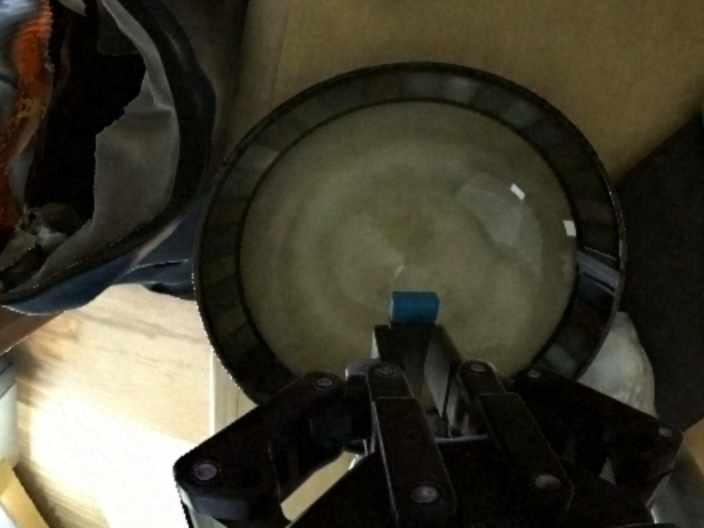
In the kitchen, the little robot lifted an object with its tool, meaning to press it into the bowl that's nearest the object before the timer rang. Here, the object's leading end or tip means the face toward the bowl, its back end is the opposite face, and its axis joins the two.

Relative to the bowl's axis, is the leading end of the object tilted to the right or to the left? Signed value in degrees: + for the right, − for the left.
-3

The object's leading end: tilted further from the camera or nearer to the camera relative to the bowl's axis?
nearer

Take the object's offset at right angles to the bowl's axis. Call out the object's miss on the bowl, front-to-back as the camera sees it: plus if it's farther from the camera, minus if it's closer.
+19 mm

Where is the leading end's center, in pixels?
(404, 359)

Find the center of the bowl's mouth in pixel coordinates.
(416, 310)

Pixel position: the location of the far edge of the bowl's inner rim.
(427, 454)

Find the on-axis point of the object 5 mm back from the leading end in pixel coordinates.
(405, 367)

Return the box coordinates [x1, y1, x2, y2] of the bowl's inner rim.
[199, 72, 620, 455]

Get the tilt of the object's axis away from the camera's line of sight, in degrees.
42

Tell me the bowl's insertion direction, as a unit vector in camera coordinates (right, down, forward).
[0.10, -0.46, 0.88]

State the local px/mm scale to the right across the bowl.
2.3

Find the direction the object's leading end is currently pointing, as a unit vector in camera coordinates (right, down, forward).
[0.03, -0.52, 0.86]

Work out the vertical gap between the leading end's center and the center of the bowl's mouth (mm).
8

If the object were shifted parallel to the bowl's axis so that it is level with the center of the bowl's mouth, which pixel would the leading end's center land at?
(403, 348)

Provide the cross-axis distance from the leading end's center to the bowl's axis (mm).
21
